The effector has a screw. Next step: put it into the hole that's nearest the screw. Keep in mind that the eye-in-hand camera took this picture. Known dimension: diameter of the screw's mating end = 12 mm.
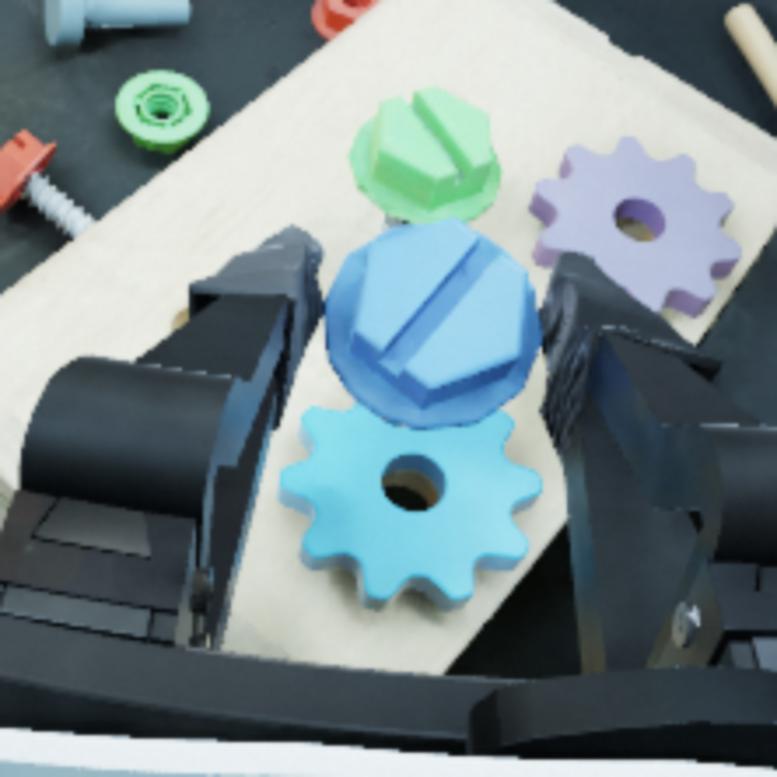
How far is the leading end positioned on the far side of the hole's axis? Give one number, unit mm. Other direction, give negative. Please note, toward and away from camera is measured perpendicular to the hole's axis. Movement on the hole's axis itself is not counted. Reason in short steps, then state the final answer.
Leading end at [401, 400], hole at [414, 482]
Gap along the axis ≈ 28.7 mm
Pushed straight in, it lands at [380, 461]
Its miss has a component of 8.1 px to the far side
Scale that way ≈ 4.29 px/mm
Offset = 8.1 / 4.29 = 1.9 mm
Answer: 1.9
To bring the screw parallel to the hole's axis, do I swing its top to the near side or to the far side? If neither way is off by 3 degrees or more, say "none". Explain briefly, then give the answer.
If it were straight, the screw would be seen about 29° from end-on
It's seen about 16° from end-on
Its top leans 29 - 16 = 13° to the near side, so its leading end points to the far side
Answer: far side
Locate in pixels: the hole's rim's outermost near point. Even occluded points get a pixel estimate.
[403, 509]
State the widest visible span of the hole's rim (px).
65
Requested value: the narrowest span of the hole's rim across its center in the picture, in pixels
57
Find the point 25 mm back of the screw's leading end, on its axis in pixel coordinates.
[418, 365]
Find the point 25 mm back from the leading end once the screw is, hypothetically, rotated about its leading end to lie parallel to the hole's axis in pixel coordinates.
[423, 335]
